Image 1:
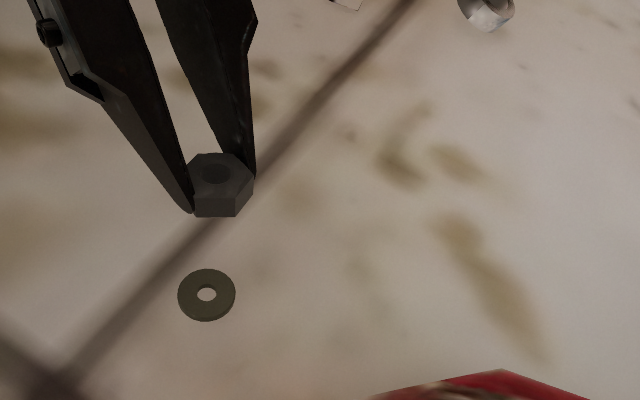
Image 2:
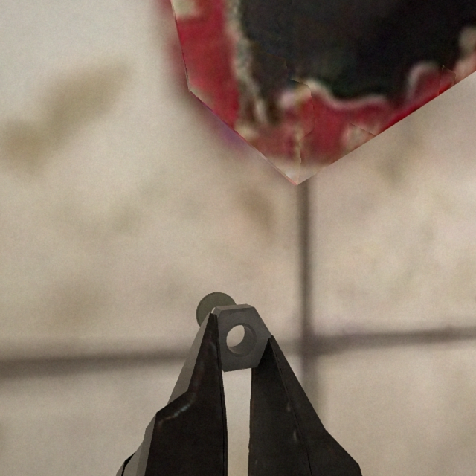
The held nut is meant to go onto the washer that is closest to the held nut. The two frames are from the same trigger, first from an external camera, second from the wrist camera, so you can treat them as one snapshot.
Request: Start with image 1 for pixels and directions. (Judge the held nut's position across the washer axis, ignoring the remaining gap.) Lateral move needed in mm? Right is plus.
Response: -1.7 mm
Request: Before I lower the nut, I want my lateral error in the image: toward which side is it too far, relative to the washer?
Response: The right.
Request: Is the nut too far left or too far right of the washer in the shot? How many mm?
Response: Right, 1.7 mm
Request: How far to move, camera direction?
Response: 7.0 mm toward the camera.
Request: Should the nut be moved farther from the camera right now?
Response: No
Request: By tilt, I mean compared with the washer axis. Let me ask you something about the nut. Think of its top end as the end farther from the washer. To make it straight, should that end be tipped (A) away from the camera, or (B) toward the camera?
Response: B
